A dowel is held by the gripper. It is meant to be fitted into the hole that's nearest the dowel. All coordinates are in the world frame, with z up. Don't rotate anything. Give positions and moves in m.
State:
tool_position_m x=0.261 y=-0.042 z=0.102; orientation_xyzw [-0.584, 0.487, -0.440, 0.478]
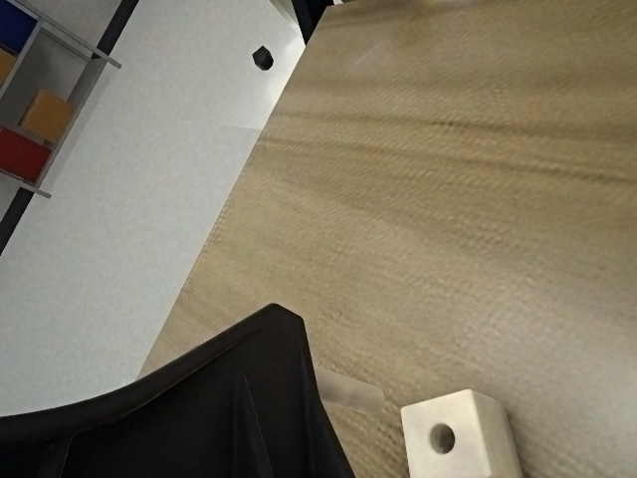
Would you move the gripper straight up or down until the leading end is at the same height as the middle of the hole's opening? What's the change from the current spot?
x=0.000 y=0.000 z=-0.033

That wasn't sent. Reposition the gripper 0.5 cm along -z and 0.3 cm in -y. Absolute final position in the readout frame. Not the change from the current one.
x=0.261 y=-0.045 z=0.097
